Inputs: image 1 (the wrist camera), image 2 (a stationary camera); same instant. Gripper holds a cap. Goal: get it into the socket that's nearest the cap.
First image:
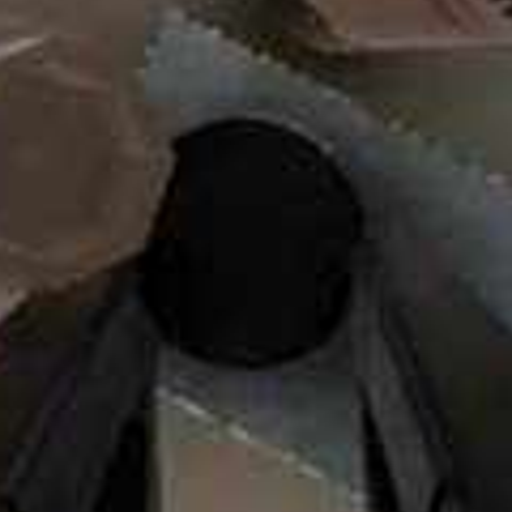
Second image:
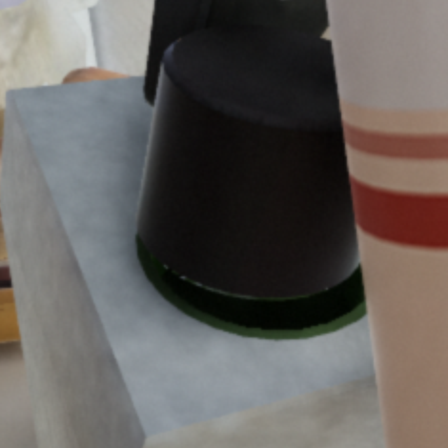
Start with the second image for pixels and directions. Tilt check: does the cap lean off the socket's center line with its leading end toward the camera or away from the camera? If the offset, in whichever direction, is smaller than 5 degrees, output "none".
toward

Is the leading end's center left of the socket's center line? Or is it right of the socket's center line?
left

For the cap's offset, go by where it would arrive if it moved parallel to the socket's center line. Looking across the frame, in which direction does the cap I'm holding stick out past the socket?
To the left.

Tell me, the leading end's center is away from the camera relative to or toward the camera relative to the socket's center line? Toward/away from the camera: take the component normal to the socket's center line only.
toward

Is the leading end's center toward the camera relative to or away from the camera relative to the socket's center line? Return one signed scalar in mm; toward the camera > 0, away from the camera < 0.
1.6
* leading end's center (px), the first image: [248, 221]
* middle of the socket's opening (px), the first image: [244, 246]
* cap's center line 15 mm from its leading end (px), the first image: [242, 237]
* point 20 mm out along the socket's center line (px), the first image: [220, 239]
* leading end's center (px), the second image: [249, 236]
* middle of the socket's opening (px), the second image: [266, 243]
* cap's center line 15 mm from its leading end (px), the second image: [281, 79]
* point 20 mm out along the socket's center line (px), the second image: [303, 51]
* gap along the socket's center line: 1.8 mm
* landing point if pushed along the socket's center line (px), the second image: [246, 252]
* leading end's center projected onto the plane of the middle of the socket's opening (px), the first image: [250, 222]
